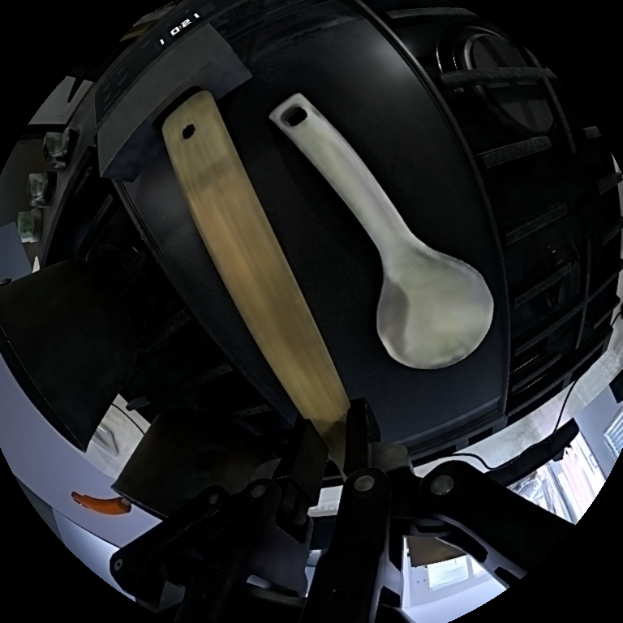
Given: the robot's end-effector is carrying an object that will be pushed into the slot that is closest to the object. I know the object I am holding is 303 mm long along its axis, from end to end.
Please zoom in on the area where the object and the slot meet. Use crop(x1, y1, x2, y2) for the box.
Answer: crop(20, 70, 290, 340)
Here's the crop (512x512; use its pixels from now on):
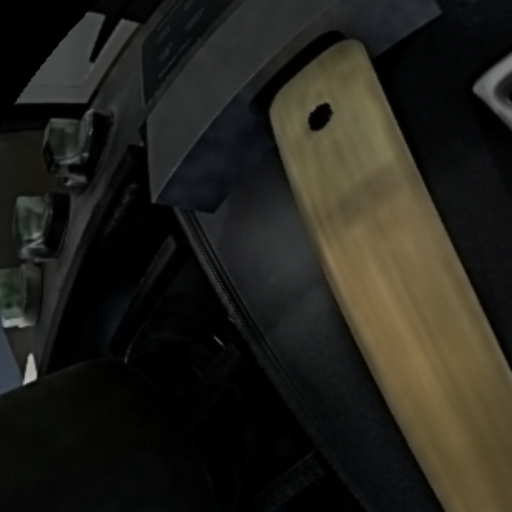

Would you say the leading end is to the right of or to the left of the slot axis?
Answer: Right

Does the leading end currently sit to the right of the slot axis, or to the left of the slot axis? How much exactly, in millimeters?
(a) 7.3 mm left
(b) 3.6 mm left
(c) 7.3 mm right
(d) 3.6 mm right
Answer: d

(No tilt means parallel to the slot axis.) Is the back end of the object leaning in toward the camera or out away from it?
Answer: away
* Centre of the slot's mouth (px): (293, 73)
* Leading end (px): (310, 72)
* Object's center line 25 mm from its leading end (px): (339, 143)
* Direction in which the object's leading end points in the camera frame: [-0.43, -0.89, -0.18]
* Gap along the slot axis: 2.4 mm
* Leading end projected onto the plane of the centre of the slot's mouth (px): (308, 67)
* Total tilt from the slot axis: 5°
